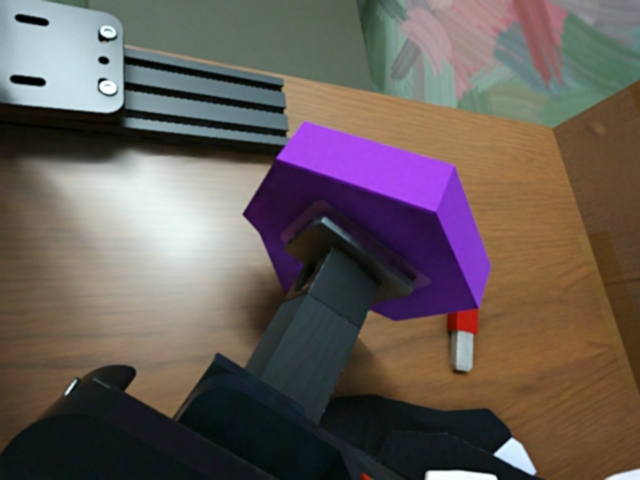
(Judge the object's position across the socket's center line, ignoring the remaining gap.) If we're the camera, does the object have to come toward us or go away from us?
away from us
